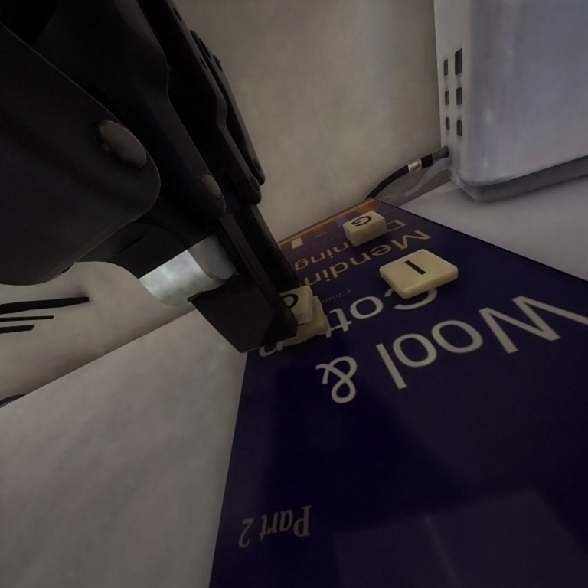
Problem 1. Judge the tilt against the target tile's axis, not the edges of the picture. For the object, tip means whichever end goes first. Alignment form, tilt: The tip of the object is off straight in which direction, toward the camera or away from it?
The tip is off straight by 3° toward the camera.
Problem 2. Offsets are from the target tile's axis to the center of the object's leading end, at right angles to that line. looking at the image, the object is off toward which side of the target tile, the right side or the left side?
the left side
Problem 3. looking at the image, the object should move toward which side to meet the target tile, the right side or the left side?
the right side
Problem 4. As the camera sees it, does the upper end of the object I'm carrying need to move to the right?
No
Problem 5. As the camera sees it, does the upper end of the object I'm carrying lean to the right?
Yes
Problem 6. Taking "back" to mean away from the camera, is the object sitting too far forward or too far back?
too far forward
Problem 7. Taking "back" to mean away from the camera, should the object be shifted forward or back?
back
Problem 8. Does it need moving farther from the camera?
Yes.
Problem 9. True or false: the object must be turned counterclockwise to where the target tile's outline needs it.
True
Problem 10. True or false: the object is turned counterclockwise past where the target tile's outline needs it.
False
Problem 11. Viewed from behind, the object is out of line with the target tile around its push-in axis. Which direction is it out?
Clockwise
